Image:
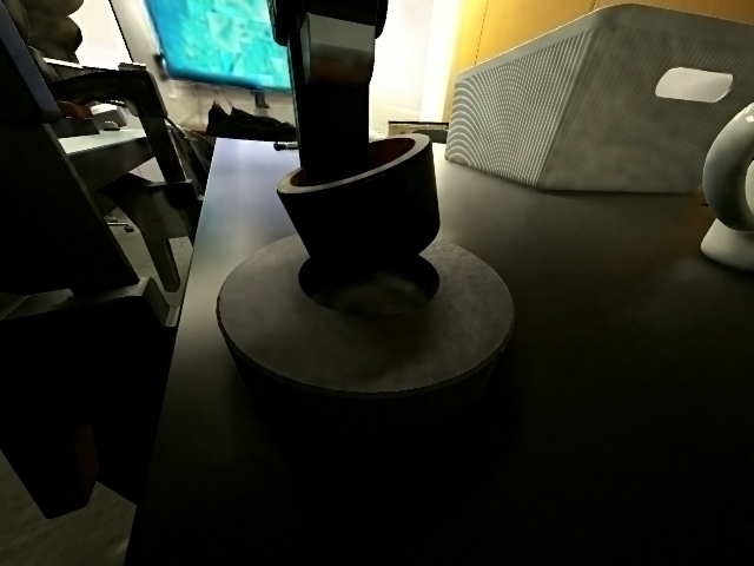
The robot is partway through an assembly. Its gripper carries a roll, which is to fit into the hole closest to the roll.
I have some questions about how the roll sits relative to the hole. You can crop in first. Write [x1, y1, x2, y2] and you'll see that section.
[250, 130, 520, 400]
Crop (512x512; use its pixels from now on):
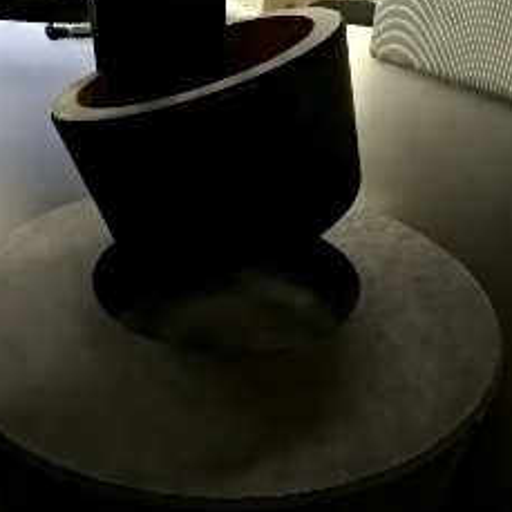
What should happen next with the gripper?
Swing the roll's upper end 18 degrees right and 7 degrees to the far side, pivoting on its bottom. Shift the roll 0.7 mm left and 9.9 mm to the near side. Then push it straight in.
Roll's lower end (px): (234, 198)
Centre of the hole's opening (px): (228, 266)
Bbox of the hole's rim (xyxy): [92, 214, 359, 352]
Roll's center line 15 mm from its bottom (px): (210, 122)
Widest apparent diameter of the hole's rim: 268 px
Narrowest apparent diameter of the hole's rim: 138 px
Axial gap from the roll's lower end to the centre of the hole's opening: 9.3 mm
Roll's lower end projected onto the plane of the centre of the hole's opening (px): (232, 242)
